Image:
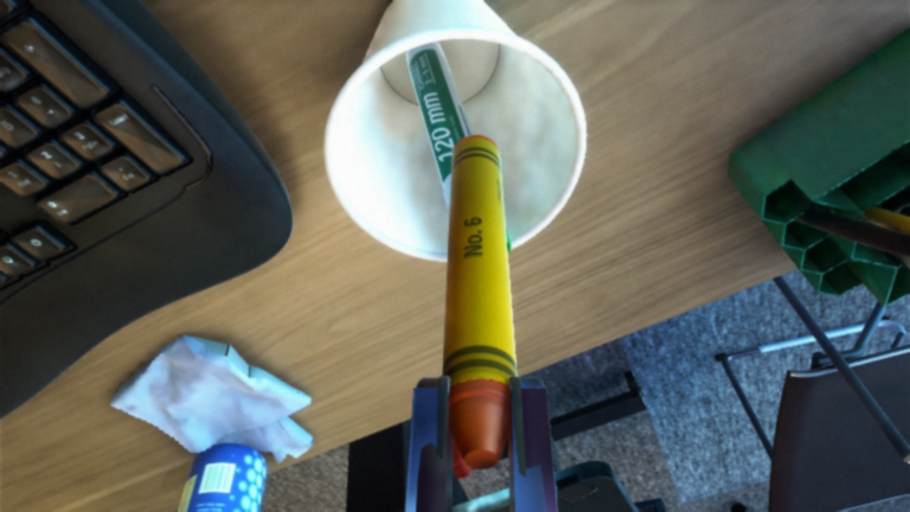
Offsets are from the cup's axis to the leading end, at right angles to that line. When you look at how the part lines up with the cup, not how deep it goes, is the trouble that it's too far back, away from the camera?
No

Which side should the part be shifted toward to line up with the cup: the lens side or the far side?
the far side

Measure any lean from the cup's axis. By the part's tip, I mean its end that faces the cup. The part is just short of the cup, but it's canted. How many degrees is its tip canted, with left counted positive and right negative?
-5.4°

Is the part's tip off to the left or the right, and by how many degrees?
The right, 5.4°

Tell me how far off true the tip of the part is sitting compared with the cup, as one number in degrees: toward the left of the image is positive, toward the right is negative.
-5.4°

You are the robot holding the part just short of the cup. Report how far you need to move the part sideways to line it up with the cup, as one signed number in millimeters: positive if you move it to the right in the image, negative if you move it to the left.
-6.0 mm

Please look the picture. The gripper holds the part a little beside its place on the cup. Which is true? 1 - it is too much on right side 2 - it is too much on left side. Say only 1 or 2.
1
